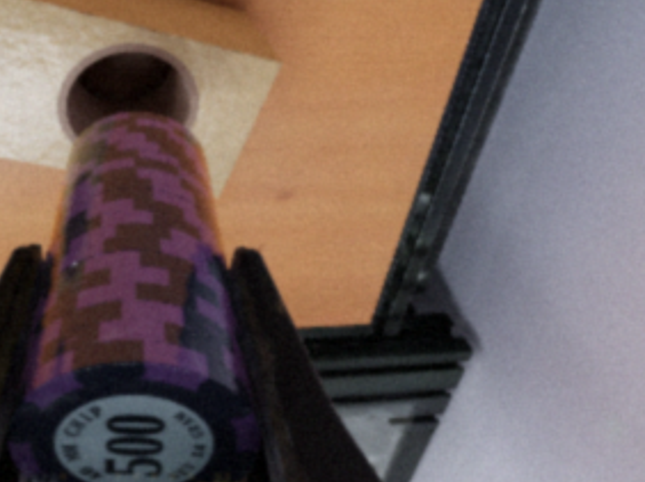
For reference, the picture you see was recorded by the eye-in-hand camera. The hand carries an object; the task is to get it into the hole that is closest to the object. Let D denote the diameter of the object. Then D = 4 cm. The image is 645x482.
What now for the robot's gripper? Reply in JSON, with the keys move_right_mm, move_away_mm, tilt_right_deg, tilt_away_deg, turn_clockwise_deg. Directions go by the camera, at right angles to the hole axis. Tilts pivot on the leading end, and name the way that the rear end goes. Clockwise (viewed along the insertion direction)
{"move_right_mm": 0.2, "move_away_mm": 1.9, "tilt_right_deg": 5, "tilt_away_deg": 2, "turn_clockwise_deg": 0}
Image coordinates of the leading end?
(137, 172)
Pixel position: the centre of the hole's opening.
(129, 107)
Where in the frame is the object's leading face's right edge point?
(207, 165)
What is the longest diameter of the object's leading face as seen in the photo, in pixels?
140 px
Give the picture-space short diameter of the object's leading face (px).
115 px
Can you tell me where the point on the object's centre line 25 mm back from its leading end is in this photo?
(136, 238)
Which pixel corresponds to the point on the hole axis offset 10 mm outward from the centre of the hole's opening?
(131, 123)
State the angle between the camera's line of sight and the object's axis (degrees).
38°
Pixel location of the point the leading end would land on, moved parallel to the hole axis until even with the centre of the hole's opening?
(127, 103)
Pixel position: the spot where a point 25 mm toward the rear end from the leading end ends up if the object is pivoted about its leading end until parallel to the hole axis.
(146, 240)
